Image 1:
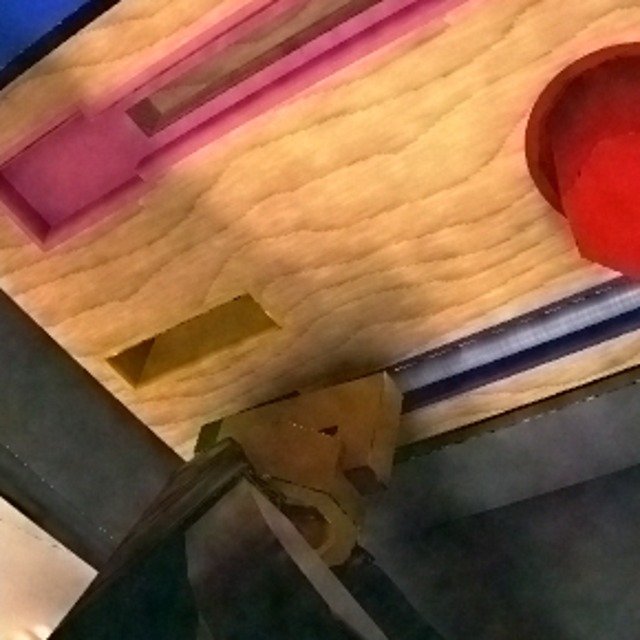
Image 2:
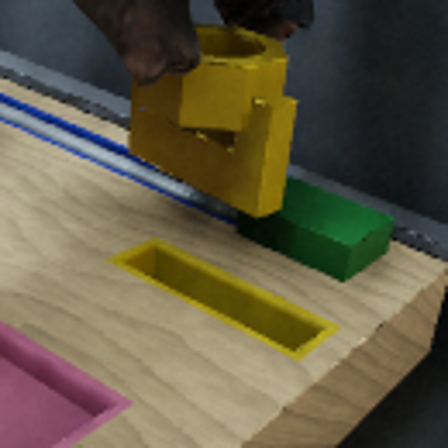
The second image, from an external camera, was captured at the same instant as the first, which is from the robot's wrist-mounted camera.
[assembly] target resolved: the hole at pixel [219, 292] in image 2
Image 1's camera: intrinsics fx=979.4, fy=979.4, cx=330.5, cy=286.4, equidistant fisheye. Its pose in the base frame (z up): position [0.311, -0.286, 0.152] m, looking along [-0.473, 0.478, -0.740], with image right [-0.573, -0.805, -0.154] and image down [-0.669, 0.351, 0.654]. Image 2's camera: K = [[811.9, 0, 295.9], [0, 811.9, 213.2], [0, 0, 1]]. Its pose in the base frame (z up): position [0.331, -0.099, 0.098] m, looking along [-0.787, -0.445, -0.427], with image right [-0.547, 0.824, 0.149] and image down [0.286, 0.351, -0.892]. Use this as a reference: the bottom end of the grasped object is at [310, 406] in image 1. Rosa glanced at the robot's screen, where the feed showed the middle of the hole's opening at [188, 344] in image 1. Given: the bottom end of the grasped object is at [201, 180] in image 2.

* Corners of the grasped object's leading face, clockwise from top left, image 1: [223, 416], [386, 369], [404, 395], [243, 439]
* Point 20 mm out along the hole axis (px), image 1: [160, 421]
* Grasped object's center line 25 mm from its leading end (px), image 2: [213, 58]
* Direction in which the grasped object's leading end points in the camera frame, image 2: [-0.14, 0.88, 0.44]
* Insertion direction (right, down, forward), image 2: [-0.15, 0.89, 0.43]
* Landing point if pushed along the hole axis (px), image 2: [196, 224]
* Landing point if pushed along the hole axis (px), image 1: [319, 369]

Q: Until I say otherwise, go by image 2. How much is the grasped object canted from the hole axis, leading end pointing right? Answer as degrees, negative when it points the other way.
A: 0

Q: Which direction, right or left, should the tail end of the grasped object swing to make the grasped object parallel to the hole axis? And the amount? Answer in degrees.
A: 0 deg

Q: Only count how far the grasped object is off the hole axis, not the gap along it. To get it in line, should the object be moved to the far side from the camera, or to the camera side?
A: To the camera side, 25.4 mm.

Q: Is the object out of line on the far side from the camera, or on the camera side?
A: On the far side from the camera, 25.4 mm.

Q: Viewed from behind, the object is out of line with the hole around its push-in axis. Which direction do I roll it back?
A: Counterclockwise

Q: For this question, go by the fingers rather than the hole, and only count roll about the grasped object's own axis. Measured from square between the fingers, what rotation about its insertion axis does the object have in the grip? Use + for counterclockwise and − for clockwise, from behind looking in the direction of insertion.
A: -6°

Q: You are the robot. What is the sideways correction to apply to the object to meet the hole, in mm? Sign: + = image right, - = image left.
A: +5.9 mm
